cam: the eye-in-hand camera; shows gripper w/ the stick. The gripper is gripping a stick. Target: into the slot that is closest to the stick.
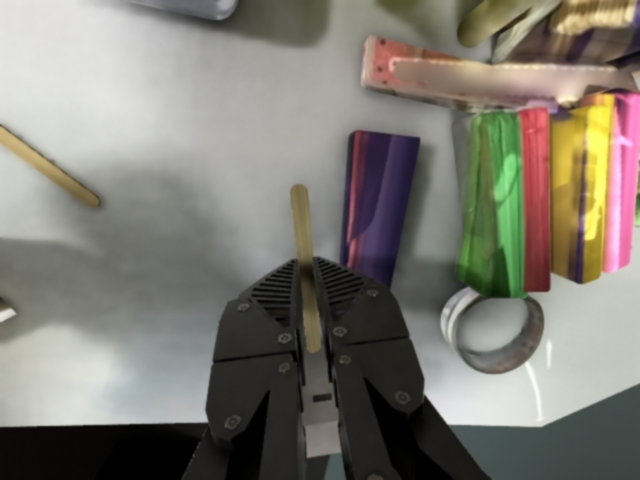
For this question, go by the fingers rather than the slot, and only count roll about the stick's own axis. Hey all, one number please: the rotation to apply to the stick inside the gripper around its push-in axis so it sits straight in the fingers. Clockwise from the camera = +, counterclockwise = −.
14°

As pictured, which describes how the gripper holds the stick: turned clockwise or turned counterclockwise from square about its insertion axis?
It's held turned counterclockwise from square.

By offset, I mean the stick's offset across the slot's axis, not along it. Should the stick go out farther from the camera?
No

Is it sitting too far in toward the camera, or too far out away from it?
Too far out away from it

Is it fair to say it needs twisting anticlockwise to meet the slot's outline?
No

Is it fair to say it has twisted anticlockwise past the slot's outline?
Yes

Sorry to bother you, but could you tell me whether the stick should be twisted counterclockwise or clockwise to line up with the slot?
Clockwise

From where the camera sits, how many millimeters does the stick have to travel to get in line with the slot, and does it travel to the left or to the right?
1.7 mm, to the right
